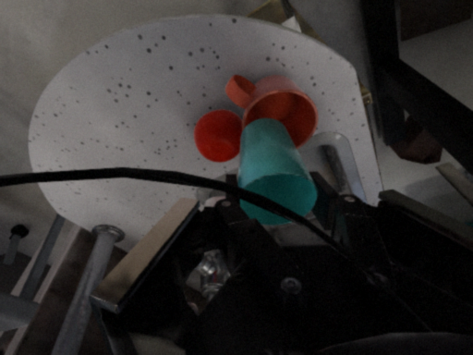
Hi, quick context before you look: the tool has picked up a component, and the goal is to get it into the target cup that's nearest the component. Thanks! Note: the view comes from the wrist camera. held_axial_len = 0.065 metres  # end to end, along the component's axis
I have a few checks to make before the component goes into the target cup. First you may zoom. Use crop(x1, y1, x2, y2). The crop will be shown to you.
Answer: crop(180, 70, 370, 260)
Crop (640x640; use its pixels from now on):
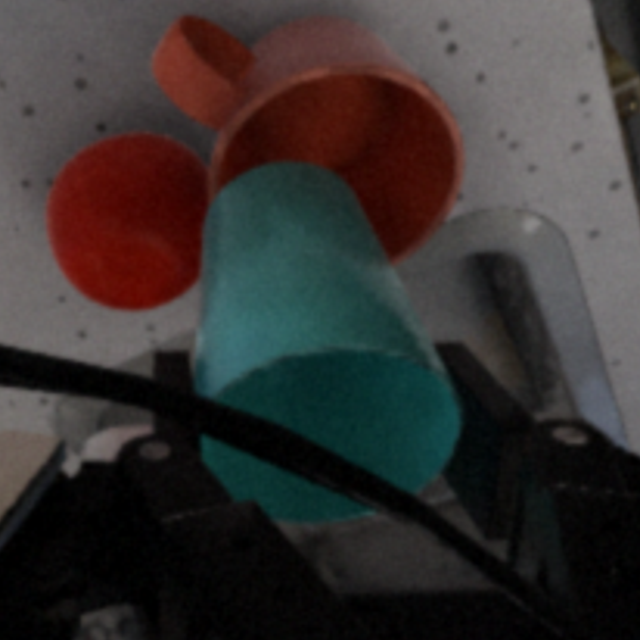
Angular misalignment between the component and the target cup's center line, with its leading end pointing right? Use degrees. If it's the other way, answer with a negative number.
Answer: -1
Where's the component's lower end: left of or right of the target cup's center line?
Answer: left
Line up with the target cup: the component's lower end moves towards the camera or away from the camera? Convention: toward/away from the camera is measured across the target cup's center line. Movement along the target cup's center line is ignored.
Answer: towards
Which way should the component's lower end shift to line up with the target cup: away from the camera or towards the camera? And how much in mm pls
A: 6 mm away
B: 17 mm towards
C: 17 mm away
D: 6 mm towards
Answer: D
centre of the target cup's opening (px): [335, 187]
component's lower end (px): [281, 228]
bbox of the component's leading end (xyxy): [203, 158, 361, 289]
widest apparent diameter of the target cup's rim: 243 px
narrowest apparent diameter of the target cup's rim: 197 px
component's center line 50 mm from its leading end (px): [312, 383]
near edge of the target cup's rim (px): [316, 78]
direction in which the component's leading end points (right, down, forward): [-0.04, -0.70, 0.71]
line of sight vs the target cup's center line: 35°
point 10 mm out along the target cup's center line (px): [341, 212]
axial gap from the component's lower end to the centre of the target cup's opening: 3 mm
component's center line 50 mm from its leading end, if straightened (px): [306, 383]
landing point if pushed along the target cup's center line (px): [280, 220]
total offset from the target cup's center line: 15 mm
